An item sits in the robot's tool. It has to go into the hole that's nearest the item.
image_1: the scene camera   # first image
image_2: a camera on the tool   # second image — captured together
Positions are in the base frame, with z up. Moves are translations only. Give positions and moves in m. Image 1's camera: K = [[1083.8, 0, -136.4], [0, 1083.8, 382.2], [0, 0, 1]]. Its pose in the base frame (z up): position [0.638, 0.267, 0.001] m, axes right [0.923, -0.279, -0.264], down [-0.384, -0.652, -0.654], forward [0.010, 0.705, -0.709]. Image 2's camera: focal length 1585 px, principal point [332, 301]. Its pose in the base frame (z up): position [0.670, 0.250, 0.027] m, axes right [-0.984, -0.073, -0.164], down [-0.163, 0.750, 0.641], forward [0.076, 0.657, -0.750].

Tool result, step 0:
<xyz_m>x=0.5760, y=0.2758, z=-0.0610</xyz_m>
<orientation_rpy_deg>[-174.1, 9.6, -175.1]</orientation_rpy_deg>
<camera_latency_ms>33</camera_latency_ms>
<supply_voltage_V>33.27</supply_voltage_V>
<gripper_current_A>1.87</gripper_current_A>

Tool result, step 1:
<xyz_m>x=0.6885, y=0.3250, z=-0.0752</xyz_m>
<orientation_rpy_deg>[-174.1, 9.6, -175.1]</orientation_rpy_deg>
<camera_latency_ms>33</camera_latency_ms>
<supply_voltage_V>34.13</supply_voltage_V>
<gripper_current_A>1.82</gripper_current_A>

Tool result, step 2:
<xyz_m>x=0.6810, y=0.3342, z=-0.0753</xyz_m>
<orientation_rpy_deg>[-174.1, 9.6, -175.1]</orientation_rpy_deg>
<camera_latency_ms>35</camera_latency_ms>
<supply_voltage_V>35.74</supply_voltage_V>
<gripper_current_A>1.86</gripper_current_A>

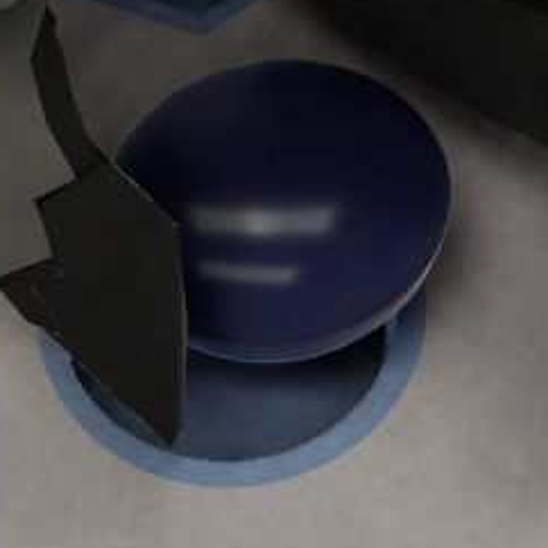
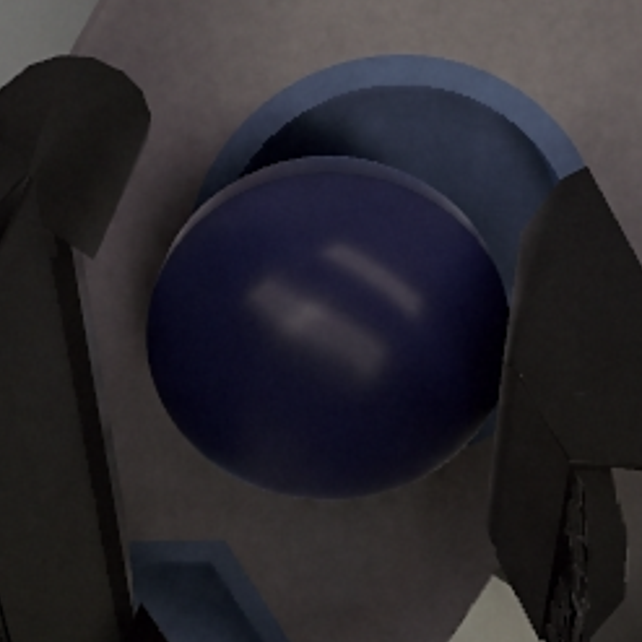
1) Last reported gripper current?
1.86 A
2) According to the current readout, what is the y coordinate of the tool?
0.3342 m
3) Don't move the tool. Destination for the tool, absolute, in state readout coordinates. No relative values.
x=0.6810, y=0.3342, z=-0.0753
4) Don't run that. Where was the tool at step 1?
x=0.6885, y=0.3250, z=-0.0752
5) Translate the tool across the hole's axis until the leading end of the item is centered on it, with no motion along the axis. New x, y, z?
x=0.6750, y=0.3318, z=-0.0776
